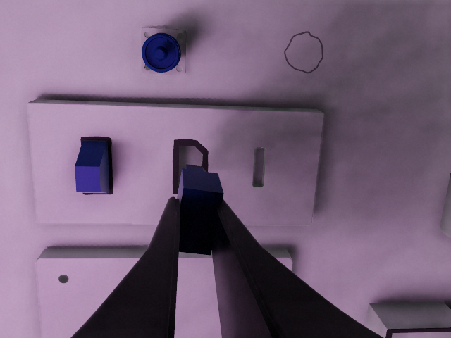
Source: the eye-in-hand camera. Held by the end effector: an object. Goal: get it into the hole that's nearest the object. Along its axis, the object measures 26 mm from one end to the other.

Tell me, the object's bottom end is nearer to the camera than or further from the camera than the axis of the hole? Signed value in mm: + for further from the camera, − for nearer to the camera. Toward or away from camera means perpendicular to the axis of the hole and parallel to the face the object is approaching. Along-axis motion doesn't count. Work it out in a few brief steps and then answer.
Leading end at (193,187), hole at (190,167)
Gap along the axis ≈ 24.7 mm
Pushed straight in, it lands at (191,167)
Its miss has a component of 0.3 px further from the camera
Scale that way ≈ 2.35 px/mm
Offset = 0.3 / 2.35 = 0.1 mm
Answer: 0.1

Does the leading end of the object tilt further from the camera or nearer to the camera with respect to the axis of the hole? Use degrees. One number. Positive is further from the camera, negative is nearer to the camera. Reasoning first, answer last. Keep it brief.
If it were straight, the object would be seen about 19° from end-on
It's seen about 23° from end-on
Its back end leans 23 - 19 = 4° further from the camera, so its leading end points nearer to the camera
Answer: -4
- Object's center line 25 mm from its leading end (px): (197,220)
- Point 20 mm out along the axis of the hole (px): (191,183)
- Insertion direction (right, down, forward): [-0.09, -0.29, 0.95]
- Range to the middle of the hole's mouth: 17.5 cm
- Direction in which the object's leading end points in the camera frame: [-0.12, -0.35, 0.93]
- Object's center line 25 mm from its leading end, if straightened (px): (194,215)
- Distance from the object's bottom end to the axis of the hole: 0.5 mm
